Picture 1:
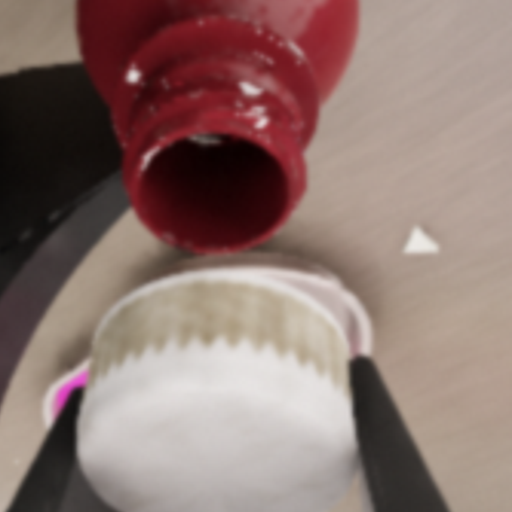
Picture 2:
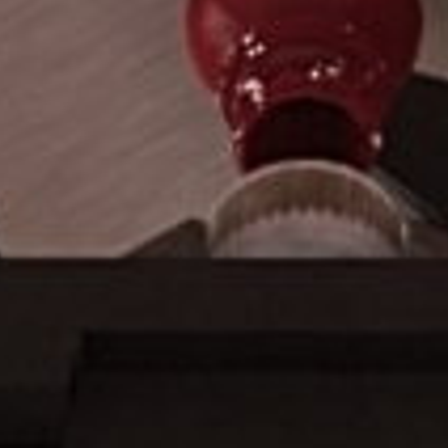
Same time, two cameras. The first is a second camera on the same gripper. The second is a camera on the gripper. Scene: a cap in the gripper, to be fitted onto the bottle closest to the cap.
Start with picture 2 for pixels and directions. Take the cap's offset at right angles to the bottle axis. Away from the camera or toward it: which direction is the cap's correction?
Away from the camera.

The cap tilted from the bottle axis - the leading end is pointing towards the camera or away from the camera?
towards

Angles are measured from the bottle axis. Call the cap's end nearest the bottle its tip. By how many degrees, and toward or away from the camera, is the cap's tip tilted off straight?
5 degrees, toward the camera.
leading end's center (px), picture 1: [219, 364]
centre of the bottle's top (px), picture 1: [213, 196]
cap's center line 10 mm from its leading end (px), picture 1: [217, 433]
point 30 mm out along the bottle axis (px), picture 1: [210, 365]
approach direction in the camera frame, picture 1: [0.04, -0.74, 0.68]
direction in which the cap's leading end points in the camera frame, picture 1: [0.07, -0.67, 0.74]
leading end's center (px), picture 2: [303, 242]
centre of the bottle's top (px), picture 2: [306, 151]
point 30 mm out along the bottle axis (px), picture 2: [308, 267]
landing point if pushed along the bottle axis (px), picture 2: [302, 137]
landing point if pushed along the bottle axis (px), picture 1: [220, 209]
